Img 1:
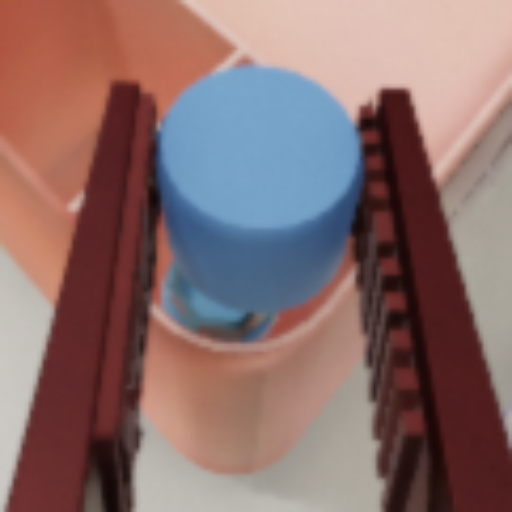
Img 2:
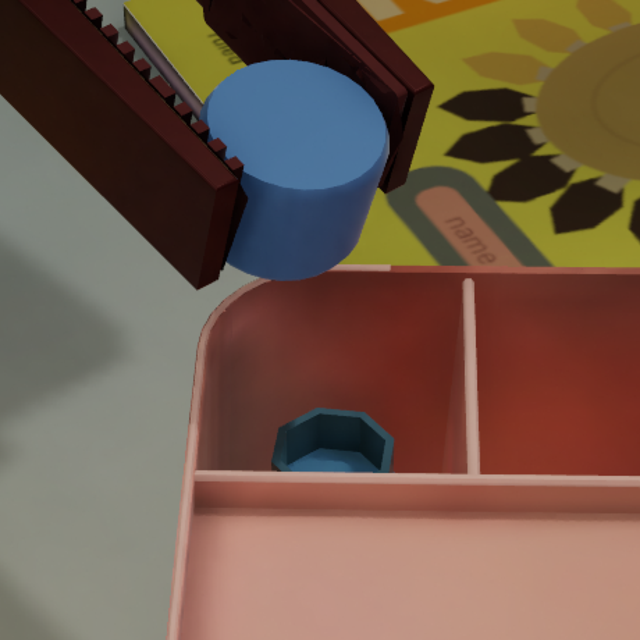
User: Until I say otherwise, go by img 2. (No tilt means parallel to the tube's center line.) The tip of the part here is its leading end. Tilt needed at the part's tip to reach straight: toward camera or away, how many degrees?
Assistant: Toward, 8.8°

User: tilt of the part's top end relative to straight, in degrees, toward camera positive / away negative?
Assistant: +8.8°

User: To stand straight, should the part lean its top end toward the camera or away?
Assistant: away

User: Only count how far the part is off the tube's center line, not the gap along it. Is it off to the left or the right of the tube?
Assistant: left

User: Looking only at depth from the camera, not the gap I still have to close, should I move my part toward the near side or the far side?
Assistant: Toward the near side.

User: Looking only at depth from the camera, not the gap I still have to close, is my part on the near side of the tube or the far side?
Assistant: It's on the far side.

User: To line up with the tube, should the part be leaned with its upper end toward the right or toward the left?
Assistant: Its upper end should be leaned toward the left.
